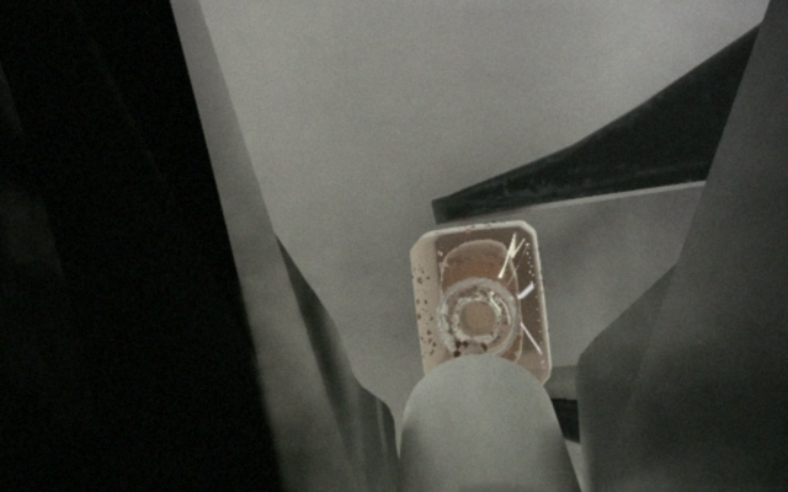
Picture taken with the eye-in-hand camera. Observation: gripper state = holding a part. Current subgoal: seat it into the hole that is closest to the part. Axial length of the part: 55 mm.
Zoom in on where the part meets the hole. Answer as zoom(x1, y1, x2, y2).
zoom(360, 230, 560, 430)
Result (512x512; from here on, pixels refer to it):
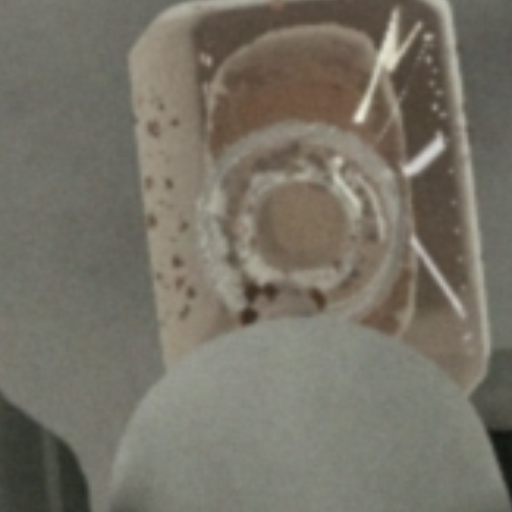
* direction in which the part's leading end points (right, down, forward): [0.04, -0.19, 0.98]
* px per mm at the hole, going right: 18.2
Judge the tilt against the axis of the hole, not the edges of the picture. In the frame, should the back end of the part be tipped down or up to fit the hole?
up
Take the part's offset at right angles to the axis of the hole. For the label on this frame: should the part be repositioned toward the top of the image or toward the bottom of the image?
Top
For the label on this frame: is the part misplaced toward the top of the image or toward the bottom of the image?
Bottom
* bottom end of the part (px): (280, 314)
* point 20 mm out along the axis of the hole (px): (266, 284)
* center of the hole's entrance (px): (296, 236)
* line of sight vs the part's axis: 17 deg
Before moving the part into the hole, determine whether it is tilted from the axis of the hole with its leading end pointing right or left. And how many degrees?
6 deg left
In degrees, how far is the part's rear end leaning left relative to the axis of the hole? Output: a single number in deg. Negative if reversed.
-6
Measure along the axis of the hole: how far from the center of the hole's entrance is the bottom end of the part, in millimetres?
Hard to tell from nearly end-on: probably 9 to 23 mm. A look from the side would help.
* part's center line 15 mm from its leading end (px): (292, 420)
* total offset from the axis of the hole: 1.8 mm
